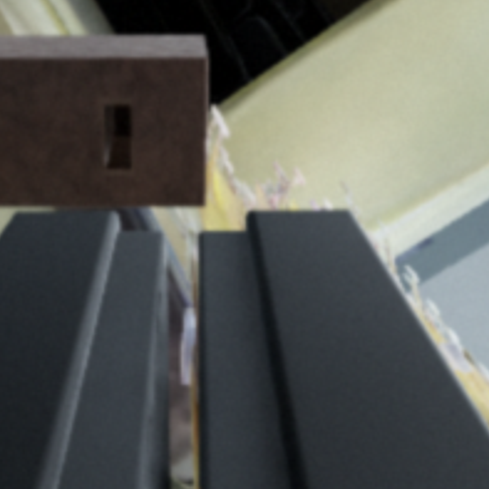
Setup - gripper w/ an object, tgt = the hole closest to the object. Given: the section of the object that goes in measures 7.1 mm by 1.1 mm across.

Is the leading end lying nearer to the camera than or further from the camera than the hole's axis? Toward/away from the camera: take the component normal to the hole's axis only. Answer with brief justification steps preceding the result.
Leading end at (189, 244), hole at (117, 137)
Gap along the axis ≈ 6.8 mm
Pushed straight in, it lands at (189, 230)
Its miss has a component of 86.0 px further from the camera
Scale that way ≈ 6.26 px/mm
Offset = 86.0 / 6.26 = 13.7 mm
So: further
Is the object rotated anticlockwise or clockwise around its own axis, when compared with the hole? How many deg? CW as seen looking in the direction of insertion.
clockwise, 4 deg
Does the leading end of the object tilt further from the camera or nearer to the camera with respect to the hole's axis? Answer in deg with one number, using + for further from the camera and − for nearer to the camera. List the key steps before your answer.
If it were straight, the object would be seen about 19° from end-on
It's seen about 18° from end-on
Its rear end leans 19 - 18 = 1° nearer to the camera, so its leading end points further from the camera
So: 1
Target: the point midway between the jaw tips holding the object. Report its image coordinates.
(183, 416)
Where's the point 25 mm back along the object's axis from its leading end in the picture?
(191, 304)
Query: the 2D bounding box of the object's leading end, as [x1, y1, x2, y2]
[184, 221, 195, 266]
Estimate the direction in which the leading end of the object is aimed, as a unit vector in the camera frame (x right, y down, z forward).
[0.01, -0.34, 0.94]
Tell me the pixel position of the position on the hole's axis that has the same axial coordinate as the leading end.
(115, 147)
